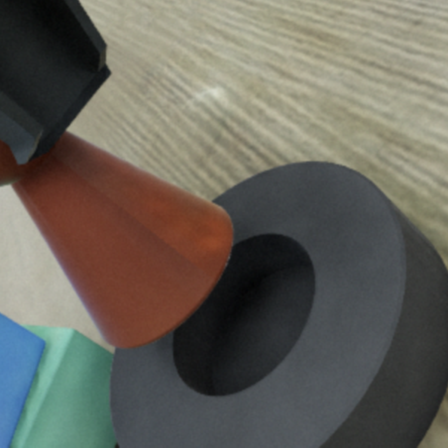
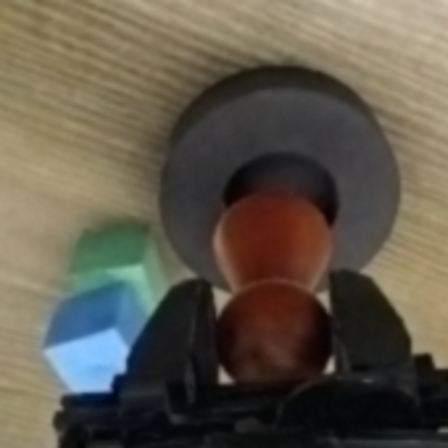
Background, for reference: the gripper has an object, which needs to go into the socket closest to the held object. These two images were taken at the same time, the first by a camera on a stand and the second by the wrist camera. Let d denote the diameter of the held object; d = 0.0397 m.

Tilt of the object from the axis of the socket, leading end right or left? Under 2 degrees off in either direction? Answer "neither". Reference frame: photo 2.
right

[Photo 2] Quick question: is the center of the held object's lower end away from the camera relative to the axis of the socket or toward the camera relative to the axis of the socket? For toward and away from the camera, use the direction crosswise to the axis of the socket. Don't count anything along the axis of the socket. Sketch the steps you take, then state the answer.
Photo 2: leading end at (272, 243), socket at (280, 206)
Photo 1: leading end at (167, 275), socket at (240, 310)
Let g be the gap along the axis, d the offset away from photo 2's camera, and s the offset to the right in photo 2
s ≈ -4.5 mm
In photo 2 it looks 12.2 mm out along the axis: 0.5 g + 0.87 d + 0.02 s = 12.2
In photo 1 it looks 17.8 mm out along the axis: 0.77 g - 0.25 d - 0.59 s = 17.8
Solving: g = 20.4 mm, d = 2.4 mm
Answer: away

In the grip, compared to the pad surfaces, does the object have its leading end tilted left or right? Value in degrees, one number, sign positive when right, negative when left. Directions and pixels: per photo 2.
0

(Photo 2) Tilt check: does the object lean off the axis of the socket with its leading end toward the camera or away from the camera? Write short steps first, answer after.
If it were straight, the object would be seen about 33° from end-on
It's seen about 27° from end-on
Its tail end leans 33 - 27 = 6° toward the camera, so its leading end points away from the camera
Answer: away
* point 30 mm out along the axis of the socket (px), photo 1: (155, 245)
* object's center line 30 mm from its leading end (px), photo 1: (76, 192)
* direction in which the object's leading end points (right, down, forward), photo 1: [0.63, 0.66, 0.42]
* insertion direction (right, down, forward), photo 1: [0.64, 0.58, 0.50]
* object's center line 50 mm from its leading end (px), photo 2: (273, 324)
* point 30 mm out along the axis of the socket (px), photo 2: (287, 251)
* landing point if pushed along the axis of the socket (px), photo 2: (268, 213)
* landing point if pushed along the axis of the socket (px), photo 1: (223, 318)

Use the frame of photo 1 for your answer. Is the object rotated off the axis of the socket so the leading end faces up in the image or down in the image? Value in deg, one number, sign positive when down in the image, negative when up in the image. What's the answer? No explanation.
5
